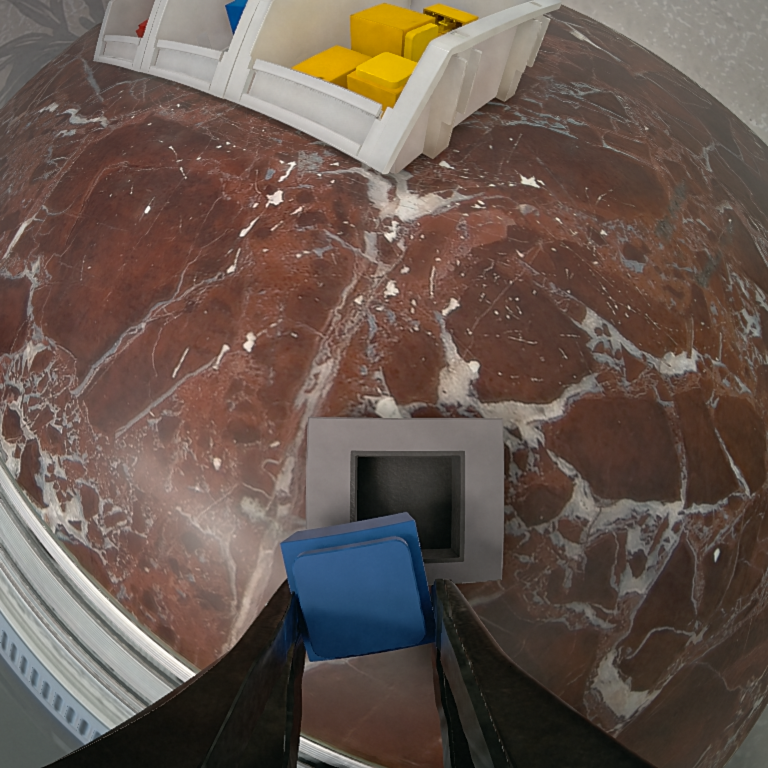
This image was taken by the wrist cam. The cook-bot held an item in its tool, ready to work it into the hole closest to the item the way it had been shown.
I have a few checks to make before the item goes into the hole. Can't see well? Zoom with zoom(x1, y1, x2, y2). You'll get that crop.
zoom(190, 408, 550, 768)
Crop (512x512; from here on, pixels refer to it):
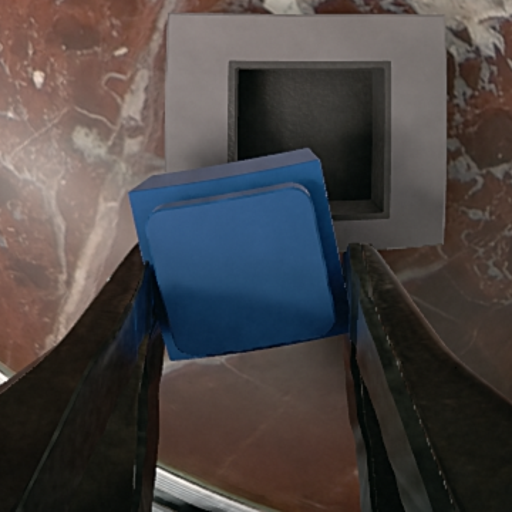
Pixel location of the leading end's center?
(245, 239)
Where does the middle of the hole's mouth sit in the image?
(310, 142)
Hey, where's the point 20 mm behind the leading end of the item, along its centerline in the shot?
(241, 270)
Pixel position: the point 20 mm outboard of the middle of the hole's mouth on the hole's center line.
(319, 155)
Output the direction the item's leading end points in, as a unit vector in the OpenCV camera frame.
[-0.03, 0.24, 0.97]
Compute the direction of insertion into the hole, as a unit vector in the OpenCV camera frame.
[-0.02, 0.21, 0.98]
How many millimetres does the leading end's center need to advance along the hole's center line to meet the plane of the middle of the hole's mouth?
Unclear when looking along the axis: roughly 9 to 22 mm. A side view would help.
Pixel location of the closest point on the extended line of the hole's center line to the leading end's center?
(315, 150)
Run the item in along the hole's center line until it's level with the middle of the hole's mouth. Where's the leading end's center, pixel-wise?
(247, 222)
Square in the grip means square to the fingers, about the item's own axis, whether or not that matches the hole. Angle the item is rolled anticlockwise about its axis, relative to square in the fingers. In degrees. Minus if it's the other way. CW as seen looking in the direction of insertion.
12
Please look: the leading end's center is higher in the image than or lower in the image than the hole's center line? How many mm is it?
Lower, 18 mm
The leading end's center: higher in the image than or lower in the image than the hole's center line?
Lower
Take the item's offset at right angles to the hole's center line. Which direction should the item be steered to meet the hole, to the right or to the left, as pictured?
It should be steered to the right.
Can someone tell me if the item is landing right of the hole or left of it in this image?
It's landing left of it.
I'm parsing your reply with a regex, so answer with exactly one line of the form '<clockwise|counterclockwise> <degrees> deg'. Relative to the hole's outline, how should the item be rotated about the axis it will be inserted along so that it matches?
clockwise 12 deg
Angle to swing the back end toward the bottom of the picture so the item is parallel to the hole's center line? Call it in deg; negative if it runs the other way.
1
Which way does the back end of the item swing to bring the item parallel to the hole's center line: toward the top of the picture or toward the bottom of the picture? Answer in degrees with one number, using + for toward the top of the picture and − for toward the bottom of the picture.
-1
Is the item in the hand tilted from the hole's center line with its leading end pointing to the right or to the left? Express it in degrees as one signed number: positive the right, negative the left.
0
